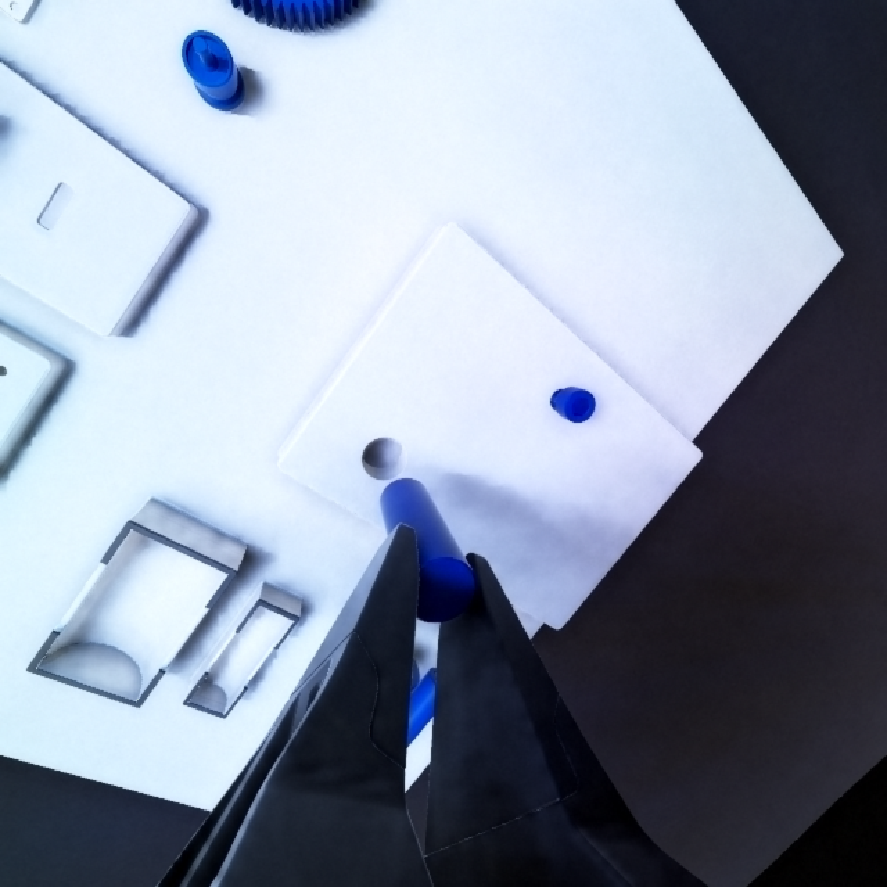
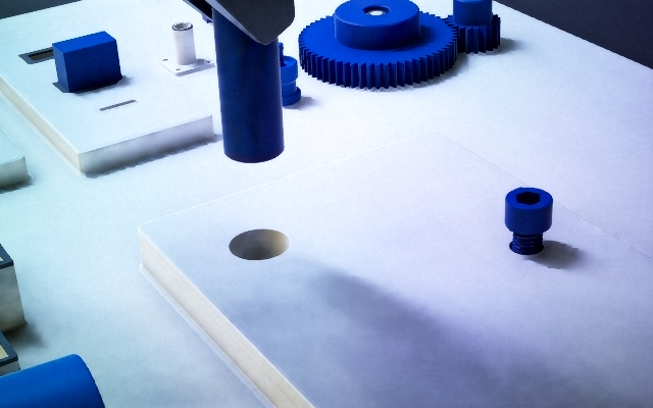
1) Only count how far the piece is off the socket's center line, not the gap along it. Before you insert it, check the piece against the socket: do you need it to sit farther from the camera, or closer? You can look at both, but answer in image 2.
Farther

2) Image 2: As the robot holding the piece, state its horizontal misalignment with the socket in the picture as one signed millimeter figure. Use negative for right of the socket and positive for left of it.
-0.8 mm
